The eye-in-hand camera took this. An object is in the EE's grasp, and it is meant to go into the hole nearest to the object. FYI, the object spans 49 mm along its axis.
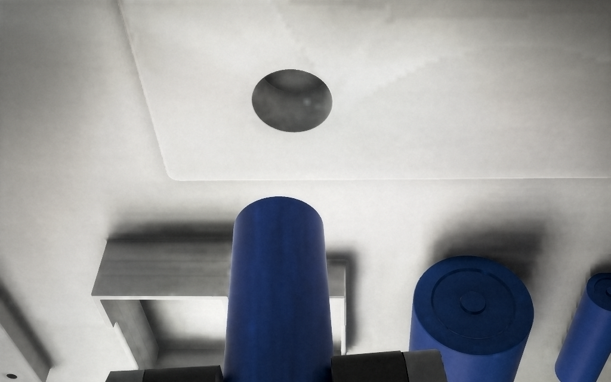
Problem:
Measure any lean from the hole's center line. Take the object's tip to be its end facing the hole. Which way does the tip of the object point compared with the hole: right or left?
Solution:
Left
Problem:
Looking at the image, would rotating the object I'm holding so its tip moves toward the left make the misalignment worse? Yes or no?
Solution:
Yes
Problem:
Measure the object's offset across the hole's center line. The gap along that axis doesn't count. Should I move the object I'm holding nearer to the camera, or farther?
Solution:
I should move it nearer.
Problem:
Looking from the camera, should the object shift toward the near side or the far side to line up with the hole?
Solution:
Near side
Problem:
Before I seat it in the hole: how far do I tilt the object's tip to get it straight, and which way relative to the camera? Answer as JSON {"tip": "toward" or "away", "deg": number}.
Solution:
{"tip": "toward", "deg": 8}
